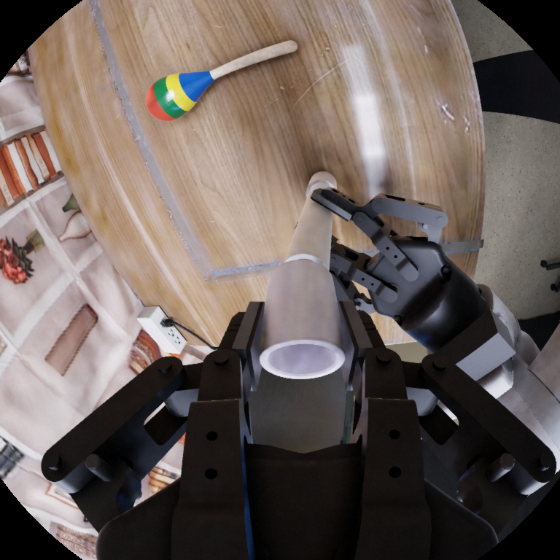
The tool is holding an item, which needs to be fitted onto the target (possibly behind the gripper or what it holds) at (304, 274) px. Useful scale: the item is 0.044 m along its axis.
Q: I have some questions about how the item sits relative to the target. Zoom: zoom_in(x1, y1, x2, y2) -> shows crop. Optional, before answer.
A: zoom_in(170, 220, 370, 420)
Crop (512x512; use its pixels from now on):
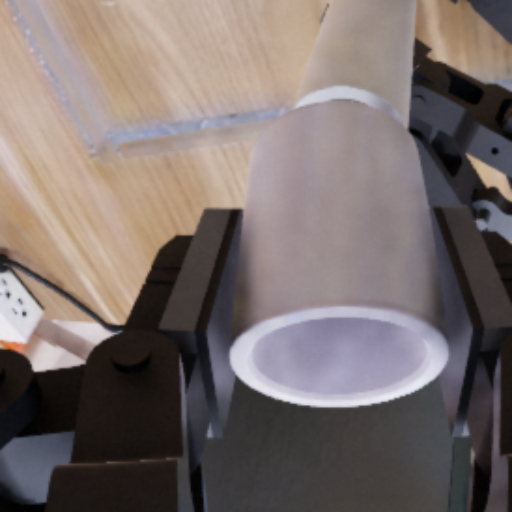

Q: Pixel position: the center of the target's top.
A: (345, 139)

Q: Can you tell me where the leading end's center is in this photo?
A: (334, 166)

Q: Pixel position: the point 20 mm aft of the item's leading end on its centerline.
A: (337, 245)

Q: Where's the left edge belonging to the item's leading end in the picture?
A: (249, 158)

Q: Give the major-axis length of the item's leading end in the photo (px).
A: 169

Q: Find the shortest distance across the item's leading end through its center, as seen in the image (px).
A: 122

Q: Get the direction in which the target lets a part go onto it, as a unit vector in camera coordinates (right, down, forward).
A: [0.21, -0.62, 0.76]

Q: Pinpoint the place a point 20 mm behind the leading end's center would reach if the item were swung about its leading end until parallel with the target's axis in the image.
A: (317, 238)

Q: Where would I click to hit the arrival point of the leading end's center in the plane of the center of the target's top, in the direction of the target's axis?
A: (343, 128)

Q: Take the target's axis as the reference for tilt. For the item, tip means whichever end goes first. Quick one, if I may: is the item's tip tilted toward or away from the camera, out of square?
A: Toward

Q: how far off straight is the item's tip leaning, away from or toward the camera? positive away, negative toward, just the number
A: -2°

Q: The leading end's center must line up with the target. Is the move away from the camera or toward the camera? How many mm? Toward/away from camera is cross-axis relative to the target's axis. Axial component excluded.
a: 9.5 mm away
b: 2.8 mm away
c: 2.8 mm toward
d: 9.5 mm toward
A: b

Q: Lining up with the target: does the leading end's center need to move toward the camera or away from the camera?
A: away
